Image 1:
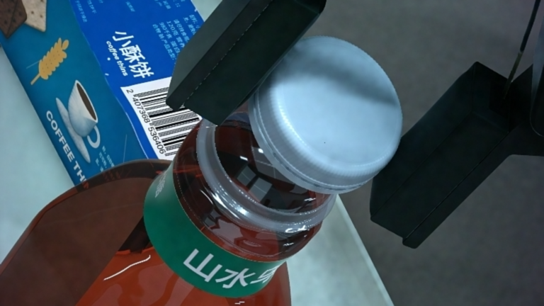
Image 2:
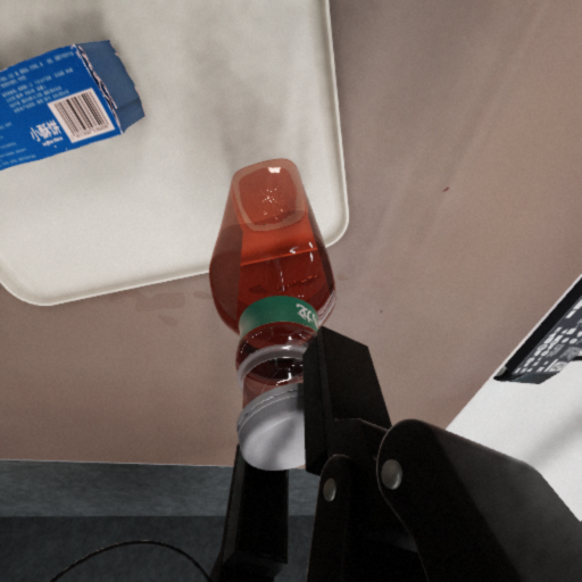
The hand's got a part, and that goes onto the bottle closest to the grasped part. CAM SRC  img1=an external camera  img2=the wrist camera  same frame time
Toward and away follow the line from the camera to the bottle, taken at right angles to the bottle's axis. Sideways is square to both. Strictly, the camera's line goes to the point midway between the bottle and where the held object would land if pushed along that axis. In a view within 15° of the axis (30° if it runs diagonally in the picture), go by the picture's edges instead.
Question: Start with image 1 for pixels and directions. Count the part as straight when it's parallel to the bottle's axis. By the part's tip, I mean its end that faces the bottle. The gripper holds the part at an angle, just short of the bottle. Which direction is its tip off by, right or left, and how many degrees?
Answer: Left, 7 degrees
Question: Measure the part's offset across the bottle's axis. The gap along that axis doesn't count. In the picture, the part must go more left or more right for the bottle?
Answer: More left
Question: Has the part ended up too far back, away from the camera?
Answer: Yes
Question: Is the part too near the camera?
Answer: No
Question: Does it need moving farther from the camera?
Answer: No.
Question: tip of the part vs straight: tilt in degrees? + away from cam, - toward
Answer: +7°
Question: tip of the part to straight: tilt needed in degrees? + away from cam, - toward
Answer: -7°
